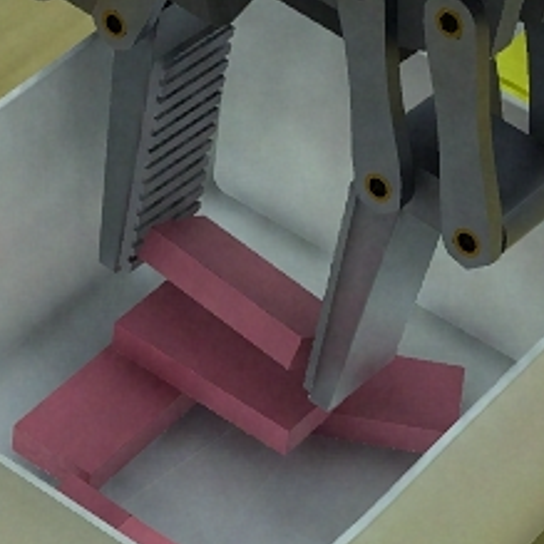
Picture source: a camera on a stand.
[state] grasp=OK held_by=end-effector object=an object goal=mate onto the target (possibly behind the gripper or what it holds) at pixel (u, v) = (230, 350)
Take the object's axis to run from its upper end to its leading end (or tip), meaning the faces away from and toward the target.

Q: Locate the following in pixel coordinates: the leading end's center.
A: x=238, y=305

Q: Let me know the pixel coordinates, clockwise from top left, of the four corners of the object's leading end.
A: x=129, y=251, x=191, y=244, x=348, y=360, x=288, y=370

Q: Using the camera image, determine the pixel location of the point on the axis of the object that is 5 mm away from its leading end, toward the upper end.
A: x=247, y=284

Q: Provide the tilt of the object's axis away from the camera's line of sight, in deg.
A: 68°

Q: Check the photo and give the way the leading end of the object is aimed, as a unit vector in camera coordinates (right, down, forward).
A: [-0.37, 0.86, 0.36]

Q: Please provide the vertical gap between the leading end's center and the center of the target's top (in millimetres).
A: 13 mm

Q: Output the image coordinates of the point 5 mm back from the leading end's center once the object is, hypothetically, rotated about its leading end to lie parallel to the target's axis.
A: x=240, y=287

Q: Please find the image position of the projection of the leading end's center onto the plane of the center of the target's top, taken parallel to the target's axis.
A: x=231, y=351

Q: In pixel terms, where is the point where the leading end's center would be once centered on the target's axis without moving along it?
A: x=236, y=304

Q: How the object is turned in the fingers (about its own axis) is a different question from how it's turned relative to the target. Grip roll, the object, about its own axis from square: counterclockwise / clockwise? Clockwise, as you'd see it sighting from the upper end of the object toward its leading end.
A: Clockwise

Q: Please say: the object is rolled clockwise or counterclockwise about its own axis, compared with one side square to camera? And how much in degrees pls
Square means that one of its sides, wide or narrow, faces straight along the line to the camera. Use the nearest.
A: Clockwise, 32°

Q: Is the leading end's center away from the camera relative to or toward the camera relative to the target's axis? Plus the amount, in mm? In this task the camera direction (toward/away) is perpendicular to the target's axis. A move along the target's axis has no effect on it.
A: 0 mm

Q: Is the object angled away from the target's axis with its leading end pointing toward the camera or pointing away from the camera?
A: Toward

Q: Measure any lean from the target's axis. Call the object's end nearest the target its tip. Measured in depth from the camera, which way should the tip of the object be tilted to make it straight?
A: Away from the camera

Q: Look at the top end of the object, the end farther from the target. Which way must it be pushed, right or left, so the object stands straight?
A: Left

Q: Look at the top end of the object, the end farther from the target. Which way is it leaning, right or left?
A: Right

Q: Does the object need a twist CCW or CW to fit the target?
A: It needs a 9° twist CCW.

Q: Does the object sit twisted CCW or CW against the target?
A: It sits twisted 9° CW.

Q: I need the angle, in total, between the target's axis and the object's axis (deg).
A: 25°
